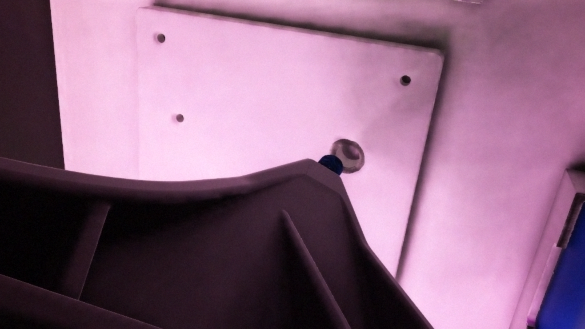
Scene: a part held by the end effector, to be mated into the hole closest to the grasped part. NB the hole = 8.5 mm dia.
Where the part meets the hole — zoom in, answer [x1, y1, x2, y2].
[280, 100, 380, 200]
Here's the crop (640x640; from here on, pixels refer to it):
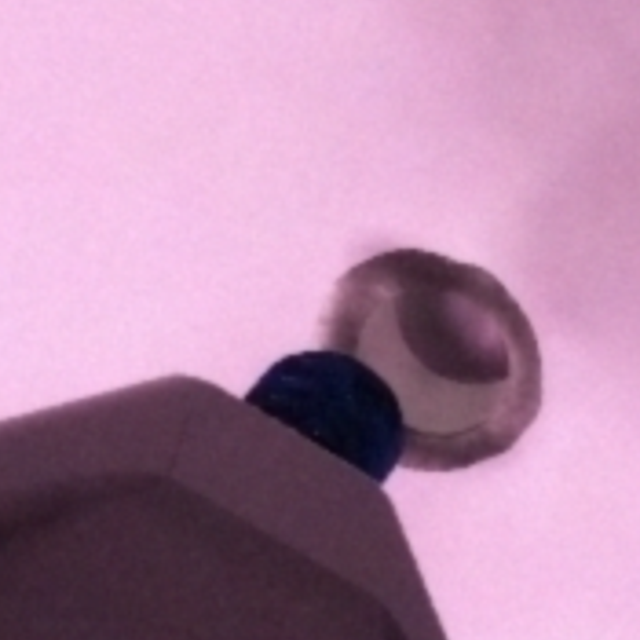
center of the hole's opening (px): [432, 364]
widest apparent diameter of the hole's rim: 158 px
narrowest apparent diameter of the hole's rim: 144 px
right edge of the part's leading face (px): [406, 433]
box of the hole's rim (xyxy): [356, 289, 509, 438]
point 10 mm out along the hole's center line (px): [385, 426]
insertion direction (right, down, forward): [0.34, -0.34, 0.88]
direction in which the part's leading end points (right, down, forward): [0.35, -0.35, 0.87]
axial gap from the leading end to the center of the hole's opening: 18.9 mm
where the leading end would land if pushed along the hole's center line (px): [421, 304]
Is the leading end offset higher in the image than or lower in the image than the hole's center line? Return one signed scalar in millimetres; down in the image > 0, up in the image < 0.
-3.4
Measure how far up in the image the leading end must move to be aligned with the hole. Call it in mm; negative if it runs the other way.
-3.4
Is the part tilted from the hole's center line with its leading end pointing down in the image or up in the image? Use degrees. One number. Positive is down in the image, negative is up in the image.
-1.1
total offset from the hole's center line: 3.4 mm
